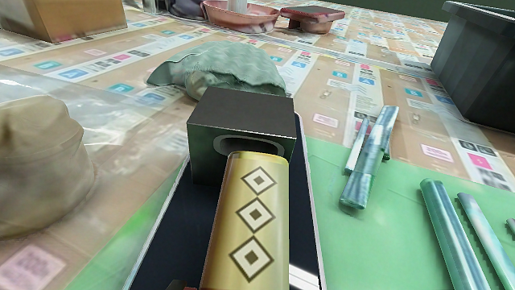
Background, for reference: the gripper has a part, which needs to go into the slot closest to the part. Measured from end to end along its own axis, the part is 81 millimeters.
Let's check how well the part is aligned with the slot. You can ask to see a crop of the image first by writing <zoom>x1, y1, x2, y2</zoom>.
<zoom>140, 20, 410, 290</zoom>
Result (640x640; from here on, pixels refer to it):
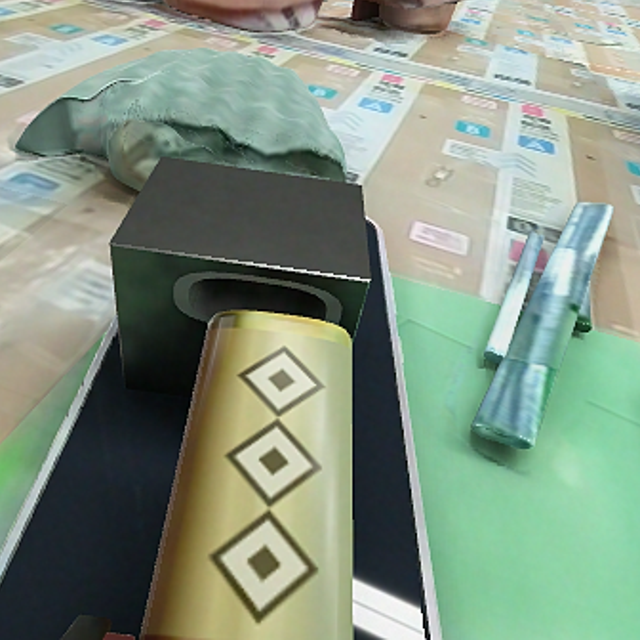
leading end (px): (280, 327)
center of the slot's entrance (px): (257, 305)
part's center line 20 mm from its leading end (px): (269, 436)
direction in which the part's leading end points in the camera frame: [0.09, -0.75, 0.65]

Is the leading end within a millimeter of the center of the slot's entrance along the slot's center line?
no
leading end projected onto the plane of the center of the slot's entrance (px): (285, 284)

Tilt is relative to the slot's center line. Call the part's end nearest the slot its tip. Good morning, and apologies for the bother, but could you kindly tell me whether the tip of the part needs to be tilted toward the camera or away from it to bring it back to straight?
Away

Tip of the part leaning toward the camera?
Yes

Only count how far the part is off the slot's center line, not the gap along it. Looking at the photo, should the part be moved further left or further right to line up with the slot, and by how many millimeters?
Further left, 5 mm

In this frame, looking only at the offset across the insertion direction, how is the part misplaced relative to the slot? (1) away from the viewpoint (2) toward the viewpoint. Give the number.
2

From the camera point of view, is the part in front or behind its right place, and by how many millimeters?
In front, 6 mm
